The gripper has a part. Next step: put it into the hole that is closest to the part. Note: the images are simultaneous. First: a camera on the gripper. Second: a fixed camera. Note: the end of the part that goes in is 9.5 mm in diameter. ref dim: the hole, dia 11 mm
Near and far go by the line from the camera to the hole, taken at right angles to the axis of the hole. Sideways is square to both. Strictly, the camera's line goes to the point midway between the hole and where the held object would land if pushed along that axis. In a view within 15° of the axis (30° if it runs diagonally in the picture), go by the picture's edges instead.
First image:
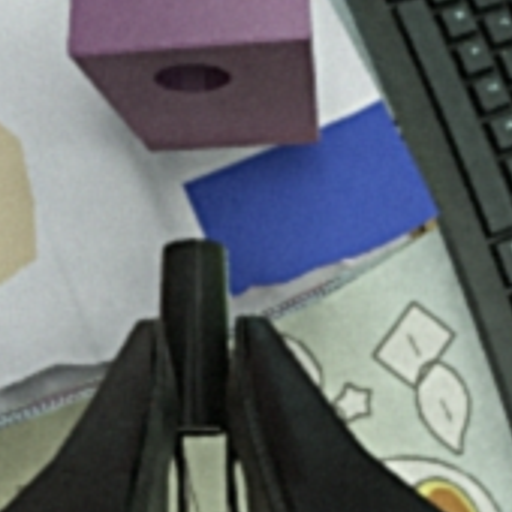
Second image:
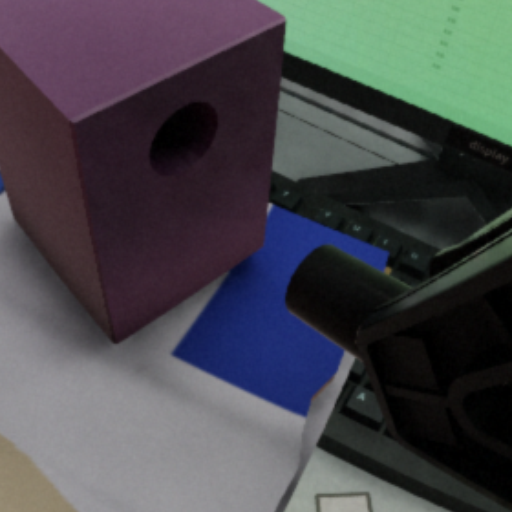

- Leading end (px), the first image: [193, 249]
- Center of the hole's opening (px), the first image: [192, 78]
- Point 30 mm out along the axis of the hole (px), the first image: [193, 292]
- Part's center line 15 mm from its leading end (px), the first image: [194, 355]
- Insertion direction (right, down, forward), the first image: [-0.01, -0.94, 0.35]
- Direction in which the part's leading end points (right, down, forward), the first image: [-0.01, -0.84, 0.54]
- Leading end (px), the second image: [312, 279]
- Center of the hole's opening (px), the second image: [184, 139]
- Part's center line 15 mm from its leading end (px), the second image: [421, 344]
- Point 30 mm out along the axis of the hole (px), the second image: [365, 289]
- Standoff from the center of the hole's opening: 24 mm
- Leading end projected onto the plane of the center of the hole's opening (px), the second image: [181, 165]
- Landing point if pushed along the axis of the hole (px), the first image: [192, 89]
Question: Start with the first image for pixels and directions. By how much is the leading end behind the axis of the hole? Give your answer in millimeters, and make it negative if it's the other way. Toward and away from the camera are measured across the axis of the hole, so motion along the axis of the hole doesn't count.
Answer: 4
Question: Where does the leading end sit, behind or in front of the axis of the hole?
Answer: Behind
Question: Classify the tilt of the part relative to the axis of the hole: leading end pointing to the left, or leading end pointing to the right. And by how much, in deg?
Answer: 0°
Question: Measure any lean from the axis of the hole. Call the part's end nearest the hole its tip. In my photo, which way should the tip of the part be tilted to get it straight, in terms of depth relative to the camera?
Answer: Toward the camera
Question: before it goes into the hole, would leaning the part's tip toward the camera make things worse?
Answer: no
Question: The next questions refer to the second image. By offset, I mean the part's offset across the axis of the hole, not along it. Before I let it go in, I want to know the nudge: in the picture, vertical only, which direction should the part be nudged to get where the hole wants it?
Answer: Up
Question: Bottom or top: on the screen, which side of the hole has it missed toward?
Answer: bottom
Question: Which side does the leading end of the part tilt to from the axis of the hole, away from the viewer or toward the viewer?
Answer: Away
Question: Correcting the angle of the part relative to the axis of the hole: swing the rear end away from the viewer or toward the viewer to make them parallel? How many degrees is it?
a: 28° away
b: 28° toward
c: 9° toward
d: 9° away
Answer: d
